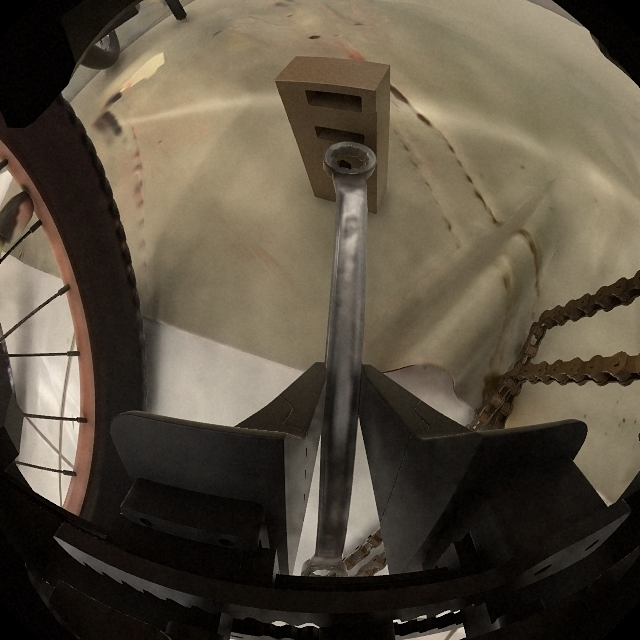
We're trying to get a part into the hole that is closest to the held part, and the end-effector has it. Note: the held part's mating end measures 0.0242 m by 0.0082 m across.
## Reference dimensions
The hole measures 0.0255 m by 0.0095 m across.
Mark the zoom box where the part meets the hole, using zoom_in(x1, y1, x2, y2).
zoom_in(160, 30, 450, 320)
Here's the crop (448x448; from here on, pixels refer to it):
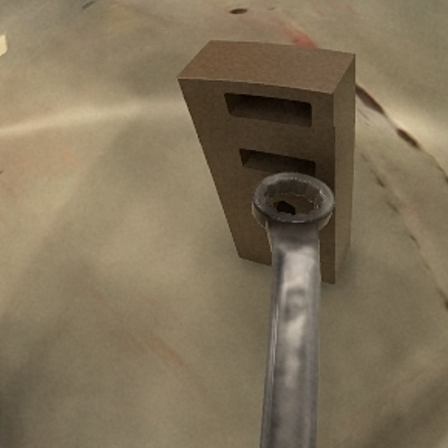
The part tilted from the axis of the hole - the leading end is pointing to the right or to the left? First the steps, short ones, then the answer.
Leading end at (292, 178)
50 mm back along its center line: (288, 328)
If it were straight, that would be at (226, 312)
The difference has a component of 62.6 px to the right
At about 3.79 px/mm, that's 62.6 / 3.79 = 16.5 mm
Its rear end leans asin(16.5 / 50) = 19° that way, so its leading end points to the left
So: Left
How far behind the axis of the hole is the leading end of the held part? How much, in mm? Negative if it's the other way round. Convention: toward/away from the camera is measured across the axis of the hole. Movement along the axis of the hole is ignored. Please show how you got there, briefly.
Leading end at (292, 178), hole at (277, 164)
Gap along the axis ≈ 5.0 mm
Pushed straight in, it lands at (298, 168)
Its miss has a component of 5.7 px toward the viewer
Scale that way ≈ 1.97 px/mm
Offset = 5.7 / 1.97 = 2.9 mm
So: -2.9
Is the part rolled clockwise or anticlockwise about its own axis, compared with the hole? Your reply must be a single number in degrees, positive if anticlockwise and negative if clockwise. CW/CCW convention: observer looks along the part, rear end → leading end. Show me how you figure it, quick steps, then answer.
Across its leading end, its midline runs from (271, 177) to (313, 180)
Matched to the hole, that would run from (271, 179) to (313, 178)
So it's rolled about 10° clockwise
So: -10
